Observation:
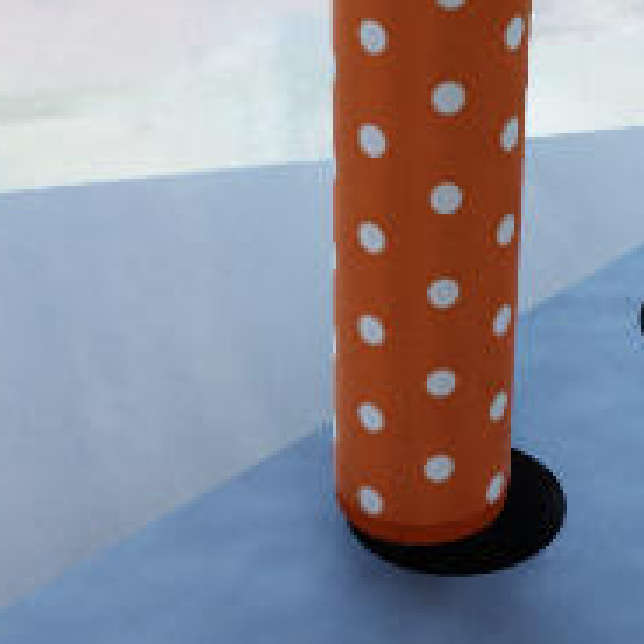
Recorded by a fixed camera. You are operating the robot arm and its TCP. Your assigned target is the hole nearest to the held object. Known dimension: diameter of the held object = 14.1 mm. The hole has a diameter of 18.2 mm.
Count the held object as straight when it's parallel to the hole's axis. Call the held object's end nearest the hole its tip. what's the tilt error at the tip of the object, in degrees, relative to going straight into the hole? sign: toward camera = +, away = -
+3°
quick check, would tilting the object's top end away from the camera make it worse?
yes
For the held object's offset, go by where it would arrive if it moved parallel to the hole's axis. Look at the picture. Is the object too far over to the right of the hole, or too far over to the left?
left
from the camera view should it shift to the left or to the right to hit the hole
to the right
